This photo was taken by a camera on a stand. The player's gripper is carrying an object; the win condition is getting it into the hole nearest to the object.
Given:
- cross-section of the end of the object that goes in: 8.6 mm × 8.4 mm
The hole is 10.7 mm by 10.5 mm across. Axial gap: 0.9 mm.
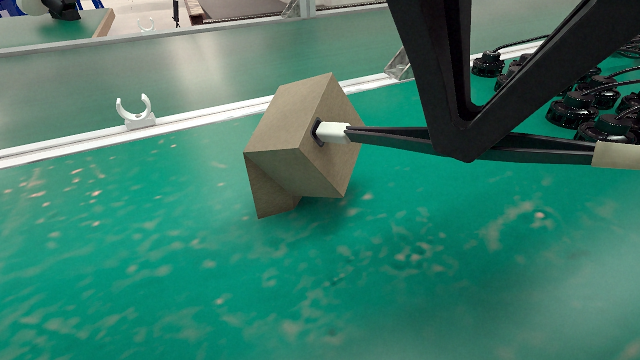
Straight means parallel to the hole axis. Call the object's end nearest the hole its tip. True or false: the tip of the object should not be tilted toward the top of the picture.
True

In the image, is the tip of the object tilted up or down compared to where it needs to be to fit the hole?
up

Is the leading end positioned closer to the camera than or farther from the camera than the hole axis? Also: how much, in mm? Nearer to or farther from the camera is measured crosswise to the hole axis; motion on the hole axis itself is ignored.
Farther, 0.2 mm

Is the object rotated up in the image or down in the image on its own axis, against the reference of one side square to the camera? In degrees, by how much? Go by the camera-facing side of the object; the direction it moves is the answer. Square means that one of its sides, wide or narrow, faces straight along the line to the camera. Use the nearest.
Up, 35 deg

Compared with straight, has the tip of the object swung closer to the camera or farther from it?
farther

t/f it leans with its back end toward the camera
true

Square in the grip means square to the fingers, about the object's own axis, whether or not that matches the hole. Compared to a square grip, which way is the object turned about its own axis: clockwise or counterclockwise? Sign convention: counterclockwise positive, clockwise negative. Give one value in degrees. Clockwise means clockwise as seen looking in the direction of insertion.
+25

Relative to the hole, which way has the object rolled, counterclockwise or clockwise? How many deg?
Counterclockwise, 2 deg

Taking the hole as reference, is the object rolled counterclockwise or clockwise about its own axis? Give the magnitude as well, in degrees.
Counterclockwise, 2 deg
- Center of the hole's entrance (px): (319, 132)
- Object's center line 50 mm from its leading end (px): (409, 139)
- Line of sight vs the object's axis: 48 deg
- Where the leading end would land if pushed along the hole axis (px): (319, 131)
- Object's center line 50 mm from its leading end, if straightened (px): (413, 120)
